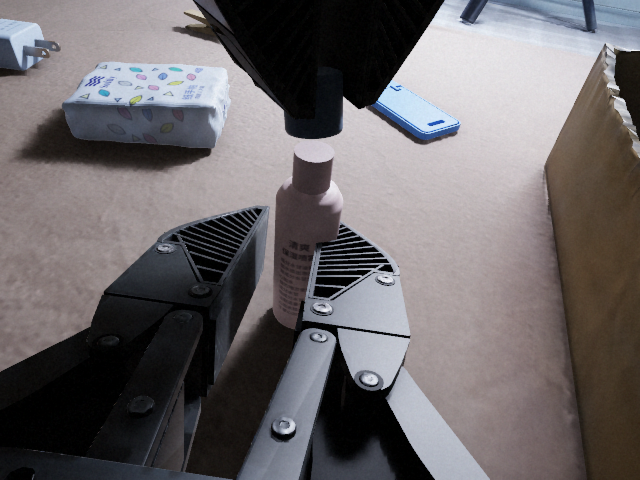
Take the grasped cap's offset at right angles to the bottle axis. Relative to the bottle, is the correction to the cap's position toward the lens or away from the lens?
Away from the lens
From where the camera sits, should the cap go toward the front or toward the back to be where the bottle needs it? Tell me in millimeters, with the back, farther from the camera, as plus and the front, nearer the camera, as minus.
+3.9 mm
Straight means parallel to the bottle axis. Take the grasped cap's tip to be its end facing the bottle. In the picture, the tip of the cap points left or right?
right
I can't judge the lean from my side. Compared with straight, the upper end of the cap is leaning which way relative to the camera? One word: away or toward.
away
